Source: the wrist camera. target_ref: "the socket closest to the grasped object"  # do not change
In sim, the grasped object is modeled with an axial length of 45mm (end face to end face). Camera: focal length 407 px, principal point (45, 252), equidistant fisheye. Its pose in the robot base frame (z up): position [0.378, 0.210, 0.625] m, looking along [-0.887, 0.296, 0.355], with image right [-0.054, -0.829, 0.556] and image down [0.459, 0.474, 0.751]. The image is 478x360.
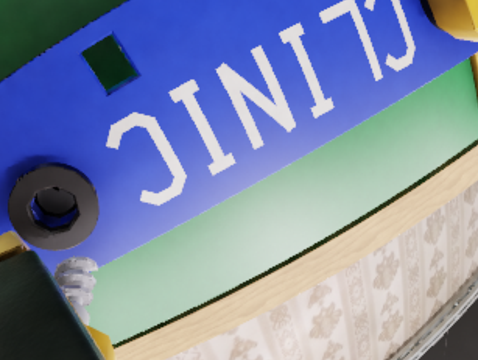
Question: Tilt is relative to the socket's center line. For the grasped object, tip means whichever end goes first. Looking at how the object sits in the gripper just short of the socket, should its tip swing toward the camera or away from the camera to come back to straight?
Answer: Its tip should swing 10° away from the camera.
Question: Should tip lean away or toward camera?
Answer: away
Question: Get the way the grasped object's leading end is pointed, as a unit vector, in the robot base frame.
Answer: [-0.97, -0.23, -0.07]
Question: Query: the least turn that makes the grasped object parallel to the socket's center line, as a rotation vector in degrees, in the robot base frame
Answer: [0, 4, -11]
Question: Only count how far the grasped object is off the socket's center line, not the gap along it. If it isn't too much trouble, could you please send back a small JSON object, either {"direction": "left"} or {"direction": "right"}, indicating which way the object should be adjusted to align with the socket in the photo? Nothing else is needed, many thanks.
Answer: {"direction": "left"}
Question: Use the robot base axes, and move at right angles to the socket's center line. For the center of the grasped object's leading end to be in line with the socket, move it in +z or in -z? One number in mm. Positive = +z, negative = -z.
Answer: -12.4
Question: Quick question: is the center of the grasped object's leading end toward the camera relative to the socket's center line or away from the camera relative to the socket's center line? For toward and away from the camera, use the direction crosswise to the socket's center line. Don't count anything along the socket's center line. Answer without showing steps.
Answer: Away
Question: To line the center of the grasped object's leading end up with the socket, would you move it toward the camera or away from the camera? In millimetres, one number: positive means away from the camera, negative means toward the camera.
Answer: -9.8
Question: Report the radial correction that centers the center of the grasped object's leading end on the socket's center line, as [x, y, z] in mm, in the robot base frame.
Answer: [0.0, 0.0, -12.4]
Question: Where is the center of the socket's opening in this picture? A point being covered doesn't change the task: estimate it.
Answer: (53, 210)
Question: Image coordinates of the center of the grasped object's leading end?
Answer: (77, 265)
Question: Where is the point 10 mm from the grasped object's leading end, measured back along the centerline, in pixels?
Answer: (71, 292)
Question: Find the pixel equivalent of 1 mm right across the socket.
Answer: 3.9
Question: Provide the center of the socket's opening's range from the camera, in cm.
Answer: 10.6 cm
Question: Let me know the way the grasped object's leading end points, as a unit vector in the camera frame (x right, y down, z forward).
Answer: [0.21, -0.61, 0.77]
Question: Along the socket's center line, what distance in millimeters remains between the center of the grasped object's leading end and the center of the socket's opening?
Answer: 9.7 mm
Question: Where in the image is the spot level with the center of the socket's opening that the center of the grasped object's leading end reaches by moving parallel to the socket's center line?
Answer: (78, 246)
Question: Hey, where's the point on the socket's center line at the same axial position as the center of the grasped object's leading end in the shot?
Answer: (50, 226)
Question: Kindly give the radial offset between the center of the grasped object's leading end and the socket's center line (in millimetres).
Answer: 12.4 mm
